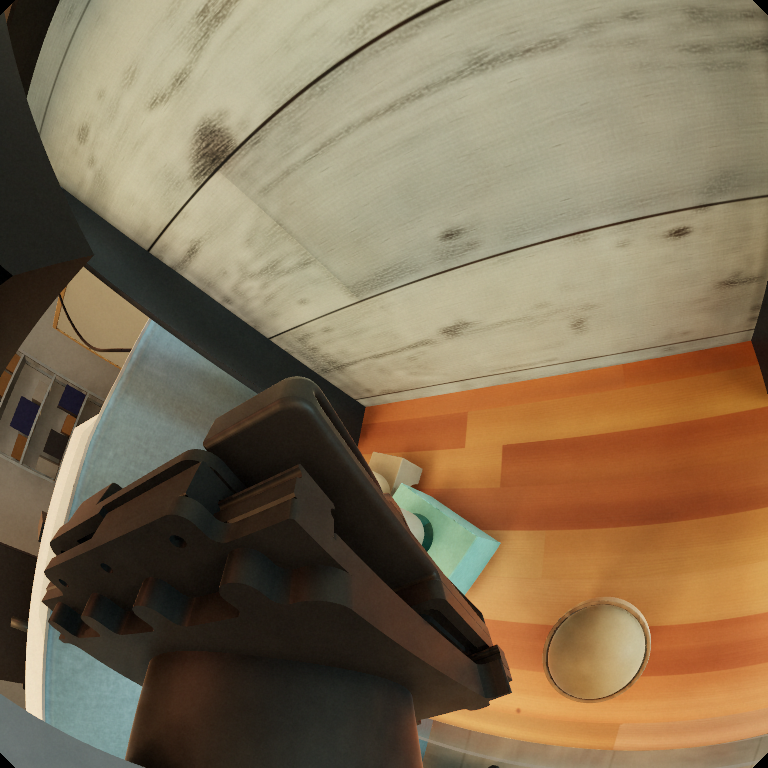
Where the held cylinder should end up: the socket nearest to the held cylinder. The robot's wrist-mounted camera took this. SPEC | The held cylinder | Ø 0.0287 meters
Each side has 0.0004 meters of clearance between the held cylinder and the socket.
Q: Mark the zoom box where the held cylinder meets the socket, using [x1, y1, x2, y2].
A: [370, 480, 470, 580]
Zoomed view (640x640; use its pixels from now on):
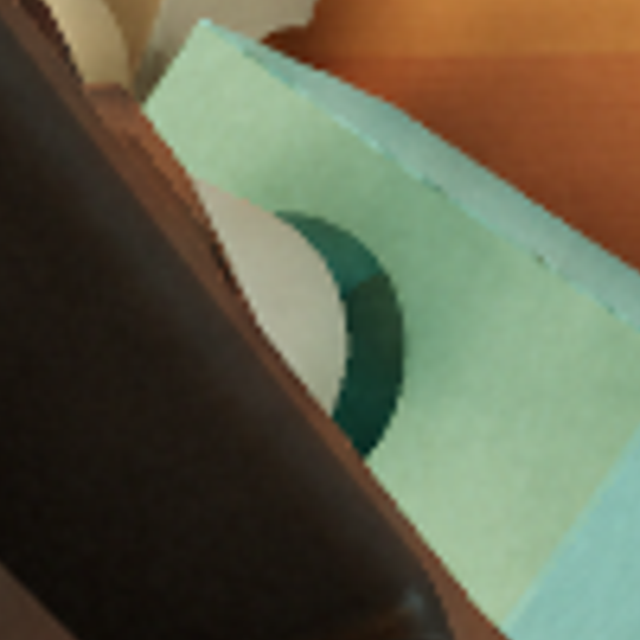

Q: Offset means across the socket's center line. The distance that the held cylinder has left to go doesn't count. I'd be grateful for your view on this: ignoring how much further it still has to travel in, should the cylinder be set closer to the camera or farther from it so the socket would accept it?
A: closer

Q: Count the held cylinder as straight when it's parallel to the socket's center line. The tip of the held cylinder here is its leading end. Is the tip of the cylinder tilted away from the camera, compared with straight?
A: Yes
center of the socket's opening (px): (268, 361)
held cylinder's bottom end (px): (197, 347)
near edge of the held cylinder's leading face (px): (342, 384)
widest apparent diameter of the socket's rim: 305 px
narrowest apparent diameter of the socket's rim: 260 px
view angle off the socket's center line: 32.5°
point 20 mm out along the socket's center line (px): (149, 331)
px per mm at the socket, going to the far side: 8.9
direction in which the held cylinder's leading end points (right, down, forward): [0.35, 0.46, 0.82]
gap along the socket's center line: 8.0 mm
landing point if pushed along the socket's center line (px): (243, 359)
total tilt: 15.3°
